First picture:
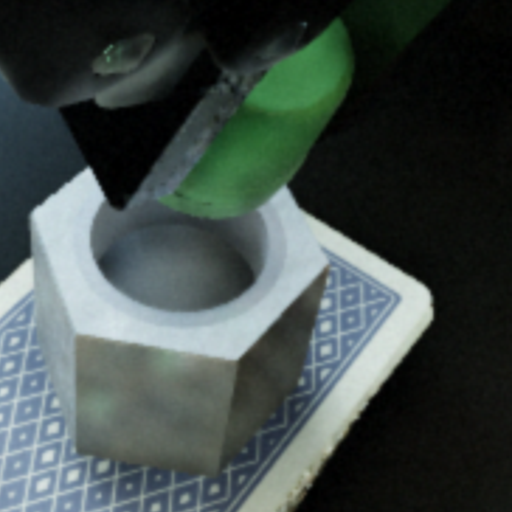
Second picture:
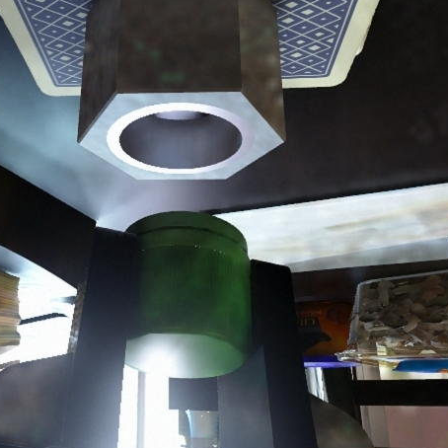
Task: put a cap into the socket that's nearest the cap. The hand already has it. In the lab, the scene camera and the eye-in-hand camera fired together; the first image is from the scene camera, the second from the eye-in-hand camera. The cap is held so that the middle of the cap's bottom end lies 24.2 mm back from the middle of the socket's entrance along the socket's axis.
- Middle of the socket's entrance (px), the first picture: (180, 237)
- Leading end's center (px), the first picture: (200, 135)
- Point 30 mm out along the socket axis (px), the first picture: (194, 94)
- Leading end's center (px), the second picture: (183, 247)
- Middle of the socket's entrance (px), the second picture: (180, 143)
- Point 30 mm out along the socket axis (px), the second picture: (179, 278)
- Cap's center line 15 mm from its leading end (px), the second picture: (180, 317)
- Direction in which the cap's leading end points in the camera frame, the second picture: [0.06, -0.83, 0.56]
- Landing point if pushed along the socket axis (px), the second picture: (183, 138)
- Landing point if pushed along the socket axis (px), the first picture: (187, 248)
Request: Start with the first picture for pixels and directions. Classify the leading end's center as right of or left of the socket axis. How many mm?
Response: Right, 1 mm
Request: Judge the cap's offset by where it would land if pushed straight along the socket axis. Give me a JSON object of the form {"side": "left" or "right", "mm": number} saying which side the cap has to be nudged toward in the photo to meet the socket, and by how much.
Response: {"side": "left", "mm": 1}
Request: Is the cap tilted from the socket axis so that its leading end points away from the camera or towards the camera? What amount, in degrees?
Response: Away, 7.5°
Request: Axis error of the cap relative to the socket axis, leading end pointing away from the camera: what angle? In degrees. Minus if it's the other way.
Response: 7.5
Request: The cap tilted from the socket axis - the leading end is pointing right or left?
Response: Left
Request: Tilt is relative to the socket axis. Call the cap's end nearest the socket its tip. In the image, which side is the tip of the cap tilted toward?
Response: Left
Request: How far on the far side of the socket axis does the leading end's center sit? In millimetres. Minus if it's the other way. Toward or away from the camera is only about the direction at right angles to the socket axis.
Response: -2
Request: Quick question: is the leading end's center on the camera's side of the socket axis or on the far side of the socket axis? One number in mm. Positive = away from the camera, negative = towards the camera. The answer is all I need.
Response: -2
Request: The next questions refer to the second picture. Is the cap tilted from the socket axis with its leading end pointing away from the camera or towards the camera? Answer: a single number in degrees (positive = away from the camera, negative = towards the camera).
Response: 15.5
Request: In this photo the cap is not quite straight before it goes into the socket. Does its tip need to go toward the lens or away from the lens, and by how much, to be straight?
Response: Toward the lens, 15.5°
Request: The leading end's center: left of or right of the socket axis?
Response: Right
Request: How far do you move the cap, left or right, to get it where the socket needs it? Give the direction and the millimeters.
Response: 1 mm left
